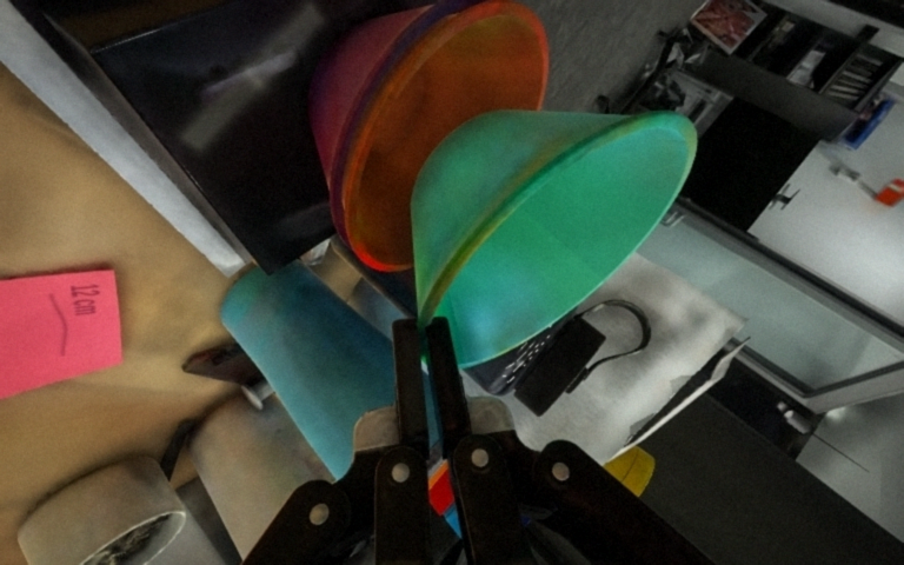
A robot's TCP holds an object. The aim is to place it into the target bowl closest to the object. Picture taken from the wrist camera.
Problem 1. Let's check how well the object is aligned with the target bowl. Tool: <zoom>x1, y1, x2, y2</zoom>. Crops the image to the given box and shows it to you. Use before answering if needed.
<zoom>220, 0, 720, 500</zoom>
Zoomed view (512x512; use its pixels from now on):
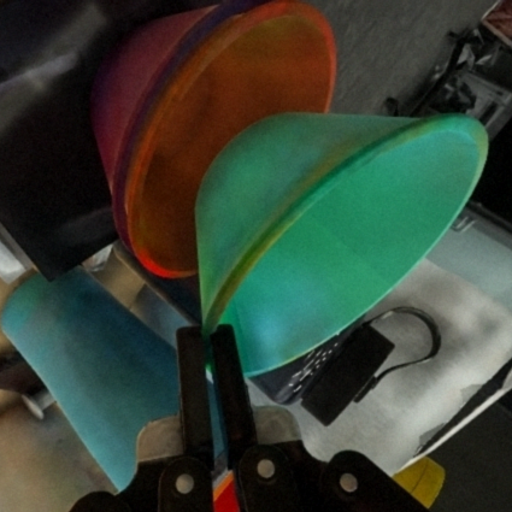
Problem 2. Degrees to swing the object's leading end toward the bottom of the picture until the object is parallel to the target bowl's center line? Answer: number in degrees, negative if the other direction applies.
8.7
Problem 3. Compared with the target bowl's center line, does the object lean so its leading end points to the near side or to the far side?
Far side
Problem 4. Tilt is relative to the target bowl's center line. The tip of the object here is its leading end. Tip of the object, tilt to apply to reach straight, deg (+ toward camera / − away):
11.0°
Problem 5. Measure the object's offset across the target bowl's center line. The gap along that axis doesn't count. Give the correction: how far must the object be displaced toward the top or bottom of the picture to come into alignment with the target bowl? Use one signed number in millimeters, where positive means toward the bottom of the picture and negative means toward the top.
-2.4 mm
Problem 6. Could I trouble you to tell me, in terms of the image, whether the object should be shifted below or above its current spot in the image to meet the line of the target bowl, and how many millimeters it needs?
Above, 2.4 mm
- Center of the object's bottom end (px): [259, 182]
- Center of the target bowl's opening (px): [245, 165]
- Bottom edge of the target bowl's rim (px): [175, 270]
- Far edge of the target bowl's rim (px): [284, 194]
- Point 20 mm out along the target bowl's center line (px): [280, 190]
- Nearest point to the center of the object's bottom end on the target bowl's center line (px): [262, 177]
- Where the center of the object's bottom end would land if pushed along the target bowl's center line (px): [242, 170]
